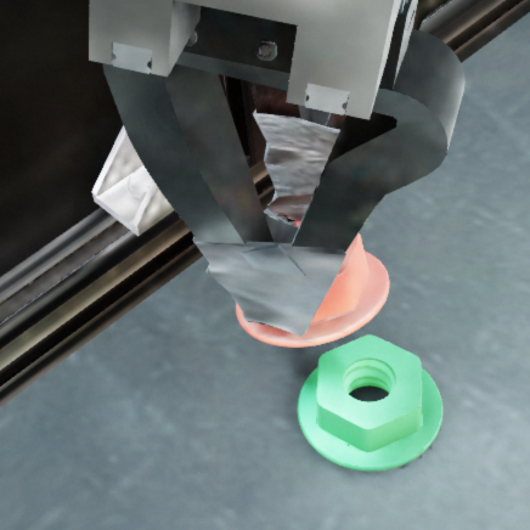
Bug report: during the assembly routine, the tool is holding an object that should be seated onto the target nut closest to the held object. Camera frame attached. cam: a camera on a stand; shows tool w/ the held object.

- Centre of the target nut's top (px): (368, 379)
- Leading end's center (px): (312, 297)
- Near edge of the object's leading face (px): (310, 348)
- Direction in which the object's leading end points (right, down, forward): [0.26, 0.78, 0.57]
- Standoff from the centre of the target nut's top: 23.1 mm
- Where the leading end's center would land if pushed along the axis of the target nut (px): (317, 359)
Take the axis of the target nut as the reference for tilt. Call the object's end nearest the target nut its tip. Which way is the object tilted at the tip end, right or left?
Right
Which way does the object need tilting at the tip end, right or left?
Left
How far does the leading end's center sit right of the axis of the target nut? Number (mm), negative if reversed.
-11.7
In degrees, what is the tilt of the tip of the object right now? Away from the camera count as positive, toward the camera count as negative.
-13°
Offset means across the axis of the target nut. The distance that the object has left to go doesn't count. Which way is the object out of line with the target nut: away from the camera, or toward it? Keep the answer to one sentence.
It is out of line away from the camera.
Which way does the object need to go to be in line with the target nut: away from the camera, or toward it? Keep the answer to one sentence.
It needs to go toward the camera.
